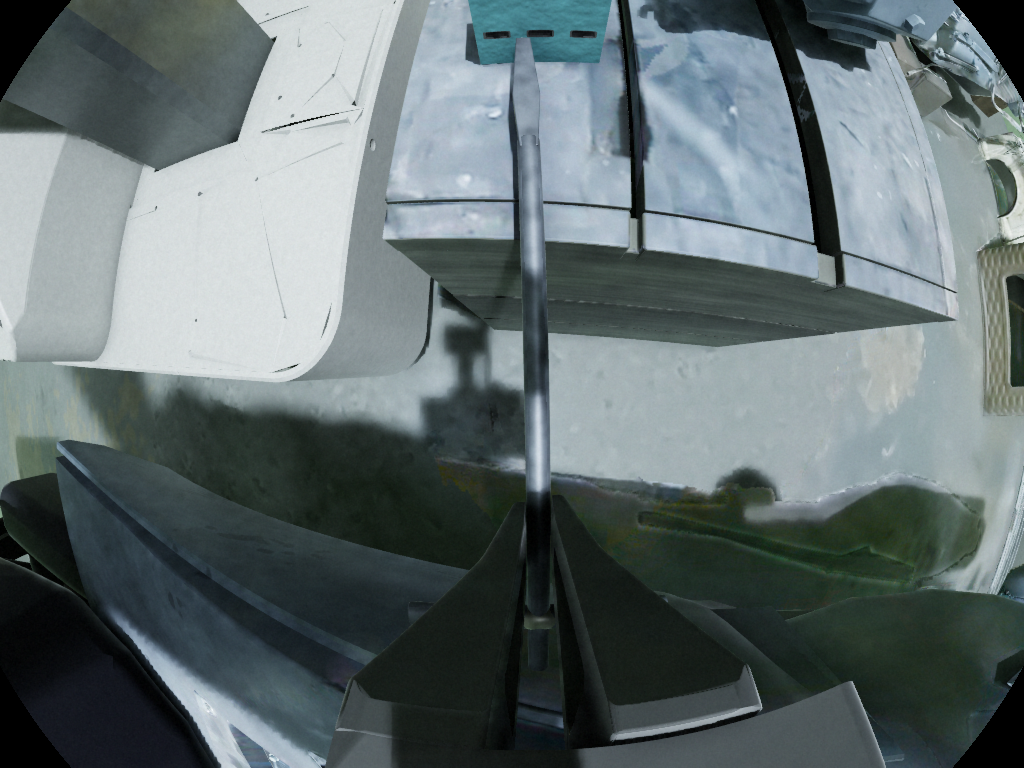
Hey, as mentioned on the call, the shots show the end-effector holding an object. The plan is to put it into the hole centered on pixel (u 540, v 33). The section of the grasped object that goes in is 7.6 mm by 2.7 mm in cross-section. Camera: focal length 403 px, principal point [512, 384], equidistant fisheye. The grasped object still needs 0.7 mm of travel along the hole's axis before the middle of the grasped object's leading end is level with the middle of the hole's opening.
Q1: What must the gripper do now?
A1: Shift the object 6.2 mm right and 1.5 mm to the near side. Then guide it straight in.
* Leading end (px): [523, 38]
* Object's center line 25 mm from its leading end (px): [525, 85]
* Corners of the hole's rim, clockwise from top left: [528, 30], [552, 30], [551, 36], [528, 36]
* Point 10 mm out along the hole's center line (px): [541, 51]
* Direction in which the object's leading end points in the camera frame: [-0.02, -1.00, -0.03]
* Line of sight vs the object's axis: 43°
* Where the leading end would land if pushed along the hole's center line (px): [522, 37]
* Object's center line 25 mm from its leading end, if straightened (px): [525, 85]
